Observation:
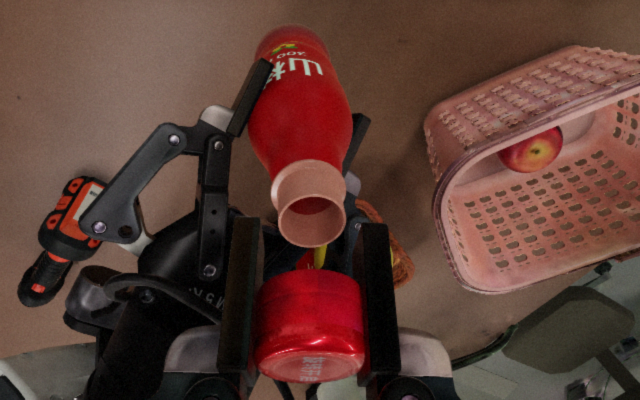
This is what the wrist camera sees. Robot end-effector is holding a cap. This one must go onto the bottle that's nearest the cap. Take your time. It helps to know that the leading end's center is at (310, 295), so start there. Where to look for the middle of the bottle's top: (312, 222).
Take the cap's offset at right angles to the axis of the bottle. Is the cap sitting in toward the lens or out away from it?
in

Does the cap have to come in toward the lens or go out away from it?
out

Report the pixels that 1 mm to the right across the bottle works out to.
2.9

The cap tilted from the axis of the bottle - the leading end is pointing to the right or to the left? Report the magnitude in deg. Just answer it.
Right, 4°

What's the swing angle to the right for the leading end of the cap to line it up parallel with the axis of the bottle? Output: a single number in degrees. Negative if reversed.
-4

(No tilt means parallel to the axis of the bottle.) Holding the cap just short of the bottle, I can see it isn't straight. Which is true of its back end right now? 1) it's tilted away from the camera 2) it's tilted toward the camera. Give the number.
1

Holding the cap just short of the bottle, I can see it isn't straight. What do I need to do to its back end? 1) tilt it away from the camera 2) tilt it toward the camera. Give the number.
2

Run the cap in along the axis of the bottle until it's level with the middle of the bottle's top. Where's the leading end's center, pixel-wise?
(303, 213)

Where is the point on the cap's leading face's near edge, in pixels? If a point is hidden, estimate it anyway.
(306, 268)

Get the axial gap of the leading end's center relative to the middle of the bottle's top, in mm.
35.4 mm

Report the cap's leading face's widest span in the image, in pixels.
106 px

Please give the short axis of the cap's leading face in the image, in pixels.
49 px

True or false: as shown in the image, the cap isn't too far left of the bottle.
False

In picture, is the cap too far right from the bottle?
No

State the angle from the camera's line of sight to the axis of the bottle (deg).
39°

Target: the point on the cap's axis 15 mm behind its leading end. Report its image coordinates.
(311, 351)

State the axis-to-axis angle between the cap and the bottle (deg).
14°
